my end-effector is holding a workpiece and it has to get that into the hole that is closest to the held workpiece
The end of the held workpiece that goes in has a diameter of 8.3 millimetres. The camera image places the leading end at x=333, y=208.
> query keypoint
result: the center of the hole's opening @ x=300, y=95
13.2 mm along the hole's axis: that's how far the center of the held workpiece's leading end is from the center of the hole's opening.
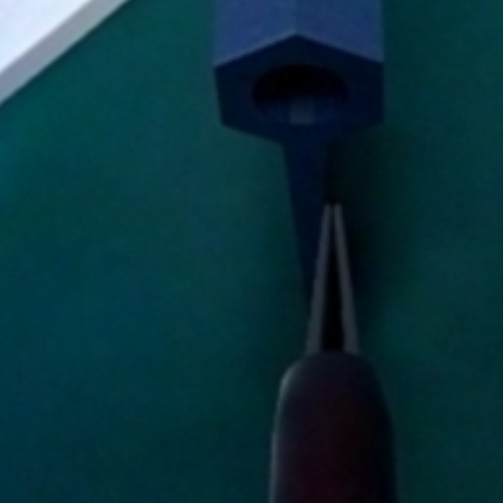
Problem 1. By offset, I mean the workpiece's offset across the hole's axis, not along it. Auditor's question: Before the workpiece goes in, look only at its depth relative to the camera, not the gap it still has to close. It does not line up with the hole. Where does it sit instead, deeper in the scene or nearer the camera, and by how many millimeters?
Nearer the camera, 0.6 mm
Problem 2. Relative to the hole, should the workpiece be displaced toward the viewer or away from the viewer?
Away from the viewer
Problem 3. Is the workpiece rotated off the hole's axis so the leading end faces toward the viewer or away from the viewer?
Away
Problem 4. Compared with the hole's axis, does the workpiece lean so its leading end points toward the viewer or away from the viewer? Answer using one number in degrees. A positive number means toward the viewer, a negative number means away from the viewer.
-20
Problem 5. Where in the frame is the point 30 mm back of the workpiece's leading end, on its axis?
x=334, y=460
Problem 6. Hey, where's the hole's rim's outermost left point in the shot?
x=251, y=95
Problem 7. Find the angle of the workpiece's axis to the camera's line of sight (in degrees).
36°
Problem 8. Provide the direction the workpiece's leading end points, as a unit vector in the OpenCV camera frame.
[0.05, -0.43, 0.90]
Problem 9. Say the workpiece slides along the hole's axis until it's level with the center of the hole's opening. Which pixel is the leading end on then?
x=331, y=91
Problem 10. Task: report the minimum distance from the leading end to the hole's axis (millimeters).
3.0 mm
